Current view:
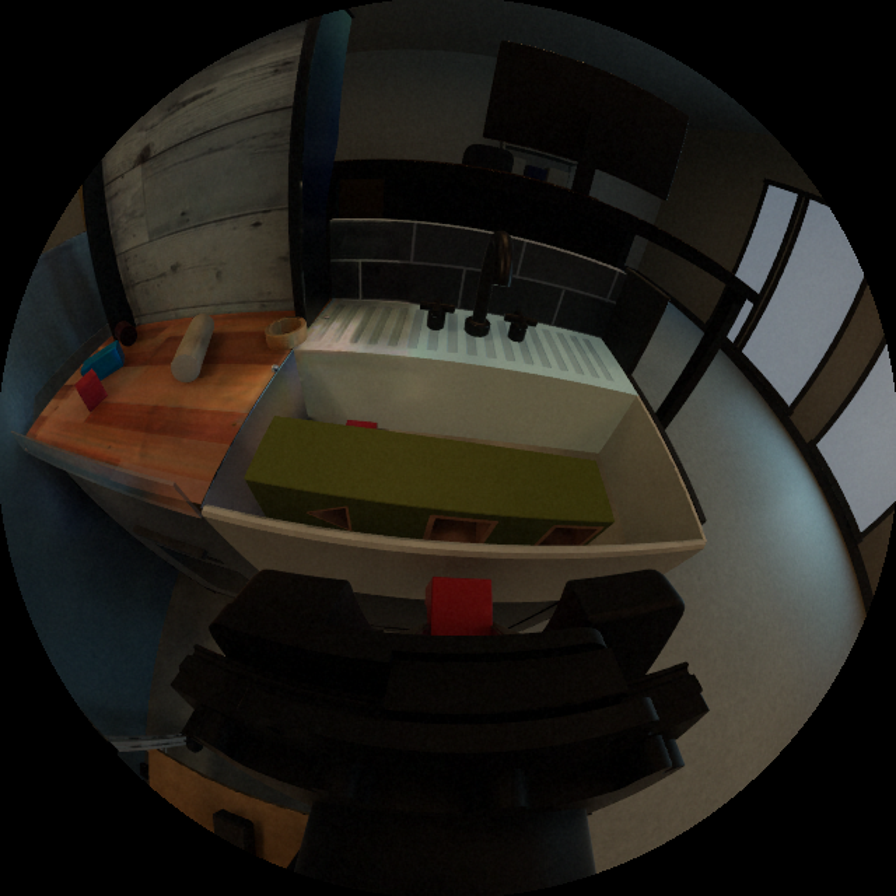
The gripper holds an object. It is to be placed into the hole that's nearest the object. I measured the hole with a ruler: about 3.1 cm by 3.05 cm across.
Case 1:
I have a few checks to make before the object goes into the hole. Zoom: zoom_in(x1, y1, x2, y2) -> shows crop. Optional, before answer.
zoom_in(350, 460, 570, 680)
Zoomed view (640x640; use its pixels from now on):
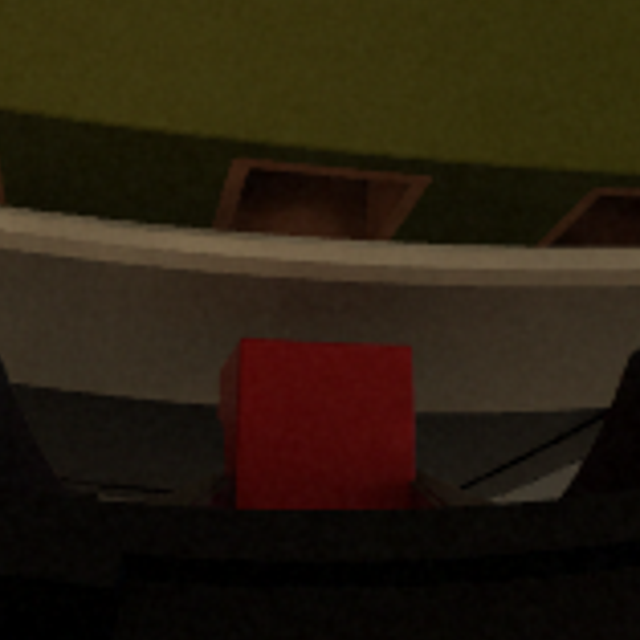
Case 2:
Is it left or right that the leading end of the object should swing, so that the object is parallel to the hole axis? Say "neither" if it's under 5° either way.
neither
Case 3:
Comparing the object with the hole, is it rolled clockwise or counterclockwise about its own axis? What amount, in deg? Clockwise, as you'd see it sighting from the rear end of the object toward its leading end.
0°
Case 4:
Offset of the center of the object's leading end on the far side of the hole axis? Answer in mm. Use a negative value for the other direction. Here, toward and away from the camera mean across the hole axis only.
-6.8
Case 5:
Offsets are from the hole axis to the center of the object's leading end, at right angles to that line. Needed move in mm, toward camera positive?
-6.8 mm
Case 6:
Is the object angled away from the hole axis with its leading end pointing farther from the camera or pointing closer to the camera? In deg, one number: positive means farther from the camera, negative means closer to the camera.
-5
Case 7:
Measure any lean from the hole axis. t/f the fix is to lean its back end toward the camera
true
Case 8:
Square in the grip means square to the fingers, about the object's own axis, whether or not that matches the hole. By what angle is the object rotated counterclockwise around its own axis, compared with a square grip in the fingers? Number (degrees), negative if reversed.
-13
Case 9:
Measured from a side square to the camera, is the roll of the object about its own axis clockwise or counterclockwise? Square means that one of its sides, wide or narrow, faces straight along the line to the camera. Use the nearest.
Clockwise
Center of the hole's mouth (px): [314, 210]
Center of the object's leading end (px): [310, 357]
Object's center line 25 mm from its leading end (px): [309, 496]
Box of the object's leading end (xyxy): [219, 335, 414, 374]
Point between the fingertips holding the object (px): [313, 489]
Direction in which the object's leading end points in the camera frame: [0.02, -0.80, 0.60]
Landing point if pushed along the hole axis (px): [311, 195]
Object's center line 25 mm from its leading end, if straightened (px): [309, 495]
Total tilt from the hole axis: 5°
